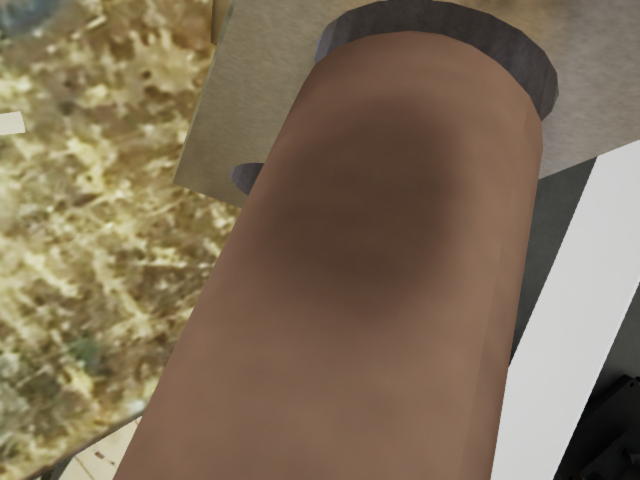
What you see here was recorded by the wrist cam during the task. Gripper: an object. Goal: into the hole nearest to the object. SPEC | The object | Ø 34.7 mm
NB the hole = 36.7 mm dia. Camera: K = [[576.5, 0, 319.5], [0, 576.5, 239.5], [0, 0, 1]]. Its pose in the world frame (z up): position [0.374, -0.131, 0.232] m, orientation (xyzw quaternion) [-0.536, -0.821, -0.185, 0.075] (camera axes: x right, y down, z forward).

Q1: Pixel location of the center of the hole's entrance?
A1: (430, 84)

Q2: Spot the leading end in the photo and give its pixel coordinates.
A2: (419, 118)

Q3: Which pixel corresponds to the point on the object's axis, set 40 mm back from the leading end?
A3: (340, 367)

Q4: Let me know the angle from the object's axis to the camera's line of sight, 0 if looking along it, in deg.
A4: 45°

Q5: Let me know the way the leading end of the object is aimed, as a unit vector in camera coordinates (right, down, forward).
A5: [0.31, -0.81, 0.51]

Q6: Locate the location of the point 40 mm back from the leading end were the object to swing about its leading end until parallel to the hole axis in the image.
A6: (350, 388)

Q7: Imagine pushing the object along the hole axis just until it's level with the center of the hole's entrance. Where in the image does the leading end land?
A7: (430, 77)

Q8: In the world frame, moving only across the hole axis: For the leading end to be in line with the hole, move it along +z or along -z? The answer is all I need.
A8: -z

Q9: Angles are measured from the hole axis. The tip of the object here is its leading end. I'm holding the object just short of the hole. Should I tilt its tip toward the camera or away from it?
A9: Toward the camera.

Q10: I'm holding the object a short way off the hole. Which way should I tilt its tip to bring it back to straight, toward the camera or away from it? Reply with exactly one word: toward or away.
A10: toward

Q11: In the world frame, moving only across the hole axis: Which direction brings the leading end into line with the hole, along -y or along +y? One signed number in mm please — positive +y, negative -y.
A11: 1.3

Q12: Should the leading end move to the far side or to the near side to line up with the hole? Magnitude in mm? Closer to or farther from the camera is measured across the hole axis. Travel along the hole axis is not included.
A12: far side, 2.0 mm

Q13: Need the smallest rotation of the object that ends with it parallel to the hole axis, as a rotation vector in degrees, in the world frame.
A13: [-4, 12, 9]

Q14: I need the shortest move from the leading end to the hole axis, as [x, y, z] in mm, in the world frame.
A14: [0.6, 1.3, -1.5]

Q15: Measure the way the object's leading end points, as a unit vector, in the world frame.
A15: [-0.82, 0.17, -0.55]

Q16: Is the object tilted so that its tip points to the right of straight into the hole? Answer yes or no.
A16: yes

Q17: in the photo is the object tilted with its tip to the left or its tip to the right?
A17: right
